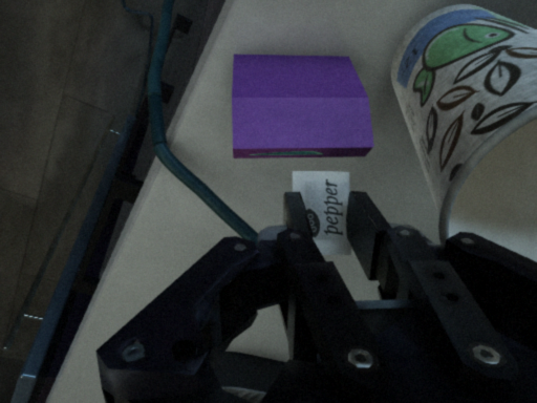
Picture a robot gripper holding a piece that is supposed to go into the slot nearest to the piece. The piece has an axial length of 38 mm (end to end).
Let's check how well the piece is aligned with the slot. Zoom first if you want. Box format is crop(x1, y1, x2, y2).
crop(250, 130, 450, 330)
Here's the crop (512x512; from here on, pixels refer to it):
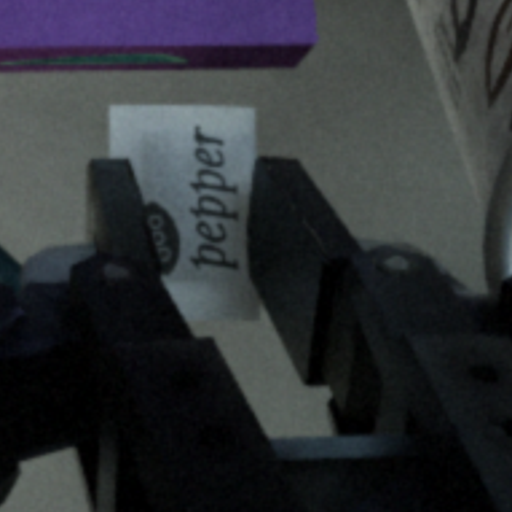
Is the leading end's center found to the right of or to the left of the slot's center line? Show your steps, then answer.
Leading end at (182, 106), slot at (94, 59)
Gap along the axis ≈ 6.4 mm
Pushed straight in, it lands at (180, 72)
Its miss has a component of 84.1 px to the right
Scale that way ≈ 5.66 px/mm
Offset = 84.1 / 5.66 = 14.9 mm
Answer: Right
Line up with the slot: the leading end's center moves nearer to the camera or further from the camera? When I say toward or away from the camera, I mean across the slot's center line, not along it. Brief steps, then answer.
Leading end at (182, 106), slot at (94, 59)
Gap along the axis ≈ 6.4 mm
Pushed straight in, it lands at (180, 72)
Its miss has a component of 20.3 px further from the camera
Scale that way ≈ 2.05 px/mm
Offset = 20.3 / 2.05 = 9.9 mm
Answer: Nearer
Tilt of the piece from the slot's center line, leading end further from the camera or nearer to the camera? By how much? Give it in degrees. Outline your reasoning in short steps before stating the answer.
If it were straight, the piece would be seen about 71° from end-on
It's seen about 78° from end-on
Its tail end leans 78 - 71 = 7° further from the camera, so its leading end points nearer to the camera
Answer: 7° nearer
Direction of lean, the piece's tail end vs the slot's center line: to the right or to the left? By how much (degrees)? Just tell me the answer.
3° left
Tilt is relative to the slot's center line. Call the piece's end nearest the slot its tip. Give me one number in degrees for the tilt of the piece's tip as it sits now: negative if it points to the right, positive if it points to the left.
-3°
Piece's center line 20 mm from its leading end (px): (185, 217)
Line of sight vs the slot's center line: 68°
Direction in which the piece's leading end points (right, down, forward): [0.00, -0.99, 0.14]
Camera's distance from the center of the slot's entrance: 17.8 cm
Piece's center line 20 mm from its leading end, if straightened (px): (191, 214)
